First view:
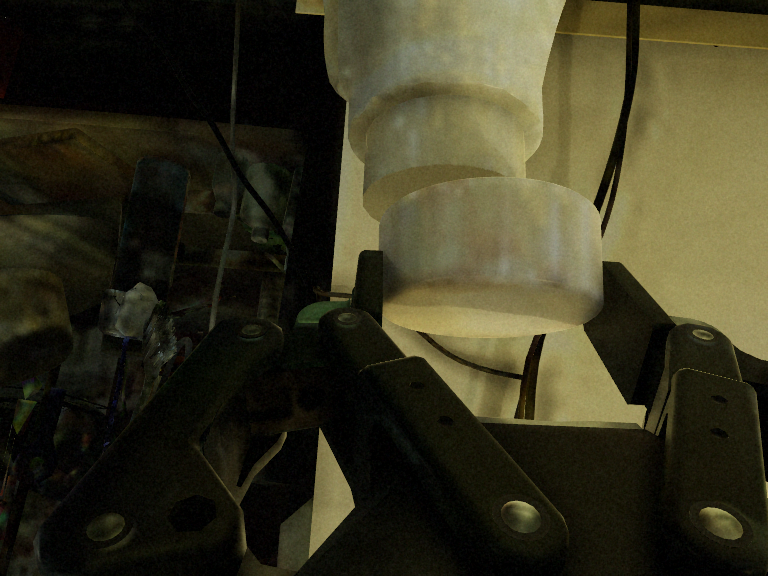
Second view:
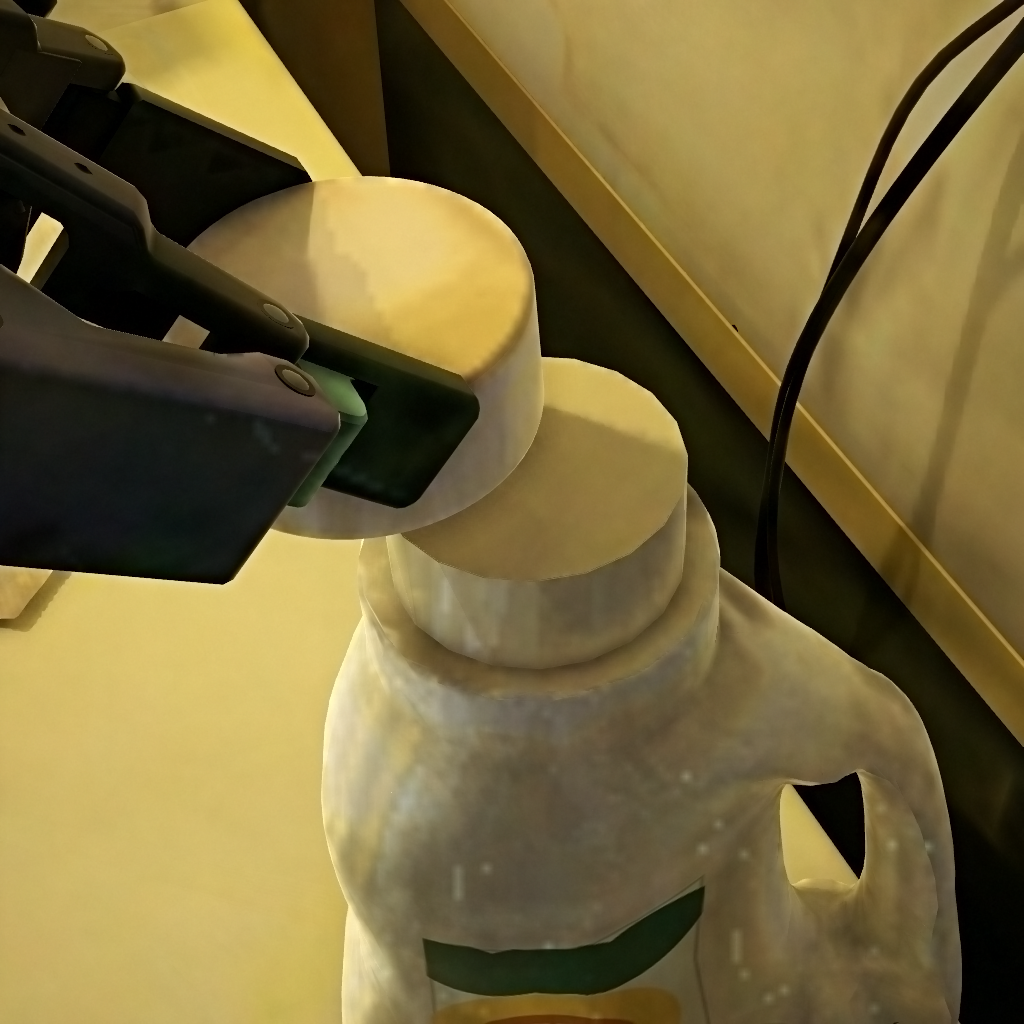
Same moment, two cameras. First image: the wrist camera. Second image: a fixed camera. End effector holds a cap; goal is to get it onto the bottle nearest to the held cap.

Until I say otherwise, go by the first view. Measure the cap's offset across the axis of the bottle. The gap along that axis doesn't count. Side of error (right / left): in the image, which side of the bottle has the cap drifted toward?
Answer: Right

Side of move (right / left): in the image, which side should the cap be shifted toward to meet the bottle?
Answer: Left

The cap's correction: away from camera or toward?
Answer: Away from the camera.
